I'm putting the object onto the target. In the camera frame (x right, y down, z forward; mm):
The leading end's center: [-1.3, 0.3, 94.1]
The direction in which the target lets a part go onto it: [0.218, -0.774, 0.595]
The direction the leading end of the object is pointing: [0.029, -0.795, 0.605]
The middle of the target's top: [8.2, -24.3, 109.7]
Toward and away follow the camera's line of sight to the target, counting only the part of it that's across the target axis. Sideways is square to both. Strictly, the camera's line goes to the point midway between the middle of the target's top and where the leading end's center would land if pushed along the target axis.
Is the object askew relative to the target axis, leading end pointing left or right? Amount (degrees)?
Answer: left, 11°
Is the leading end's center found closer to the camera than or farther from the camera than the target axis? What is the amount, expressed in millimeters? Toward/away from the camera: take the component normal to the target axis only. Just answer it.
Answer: farther, 3.1 mm
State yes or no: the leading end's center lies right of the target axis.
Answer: no
